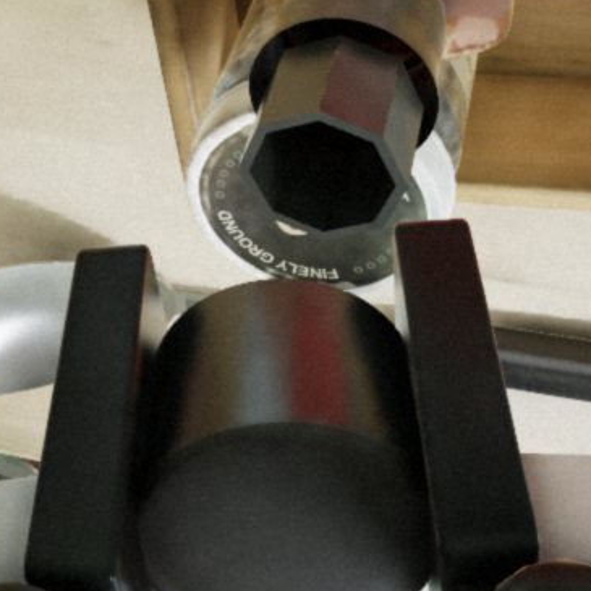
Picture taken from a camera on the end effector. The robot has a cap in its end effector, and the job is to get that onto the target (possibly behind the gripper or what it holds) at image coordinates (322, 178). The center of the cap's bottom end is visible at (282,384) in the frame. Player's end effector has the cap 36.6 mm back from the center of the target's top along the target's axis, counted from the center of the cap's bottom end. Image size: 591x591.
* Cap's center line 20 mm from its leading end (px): (284,544)
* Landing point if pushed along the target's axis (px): (345,146)
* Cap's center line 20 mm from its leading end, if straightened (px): (235,565)
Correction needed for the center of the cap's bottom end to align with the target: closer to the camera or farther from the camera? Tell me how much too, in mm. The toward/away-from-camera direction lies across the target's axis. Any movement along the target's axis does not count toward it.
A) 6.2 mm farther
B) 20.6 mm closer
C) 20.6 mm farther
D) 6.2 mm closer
A
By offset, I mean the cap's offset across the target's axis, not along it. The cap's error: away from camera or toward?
Toward the camera.
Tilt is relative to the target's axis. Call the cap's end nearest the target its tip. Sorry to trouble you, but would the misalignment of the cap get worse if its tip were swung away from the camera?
Yes
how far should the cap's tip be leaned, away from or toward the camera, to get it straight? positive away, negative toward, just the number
-13°
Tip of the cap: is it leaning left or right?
Left.
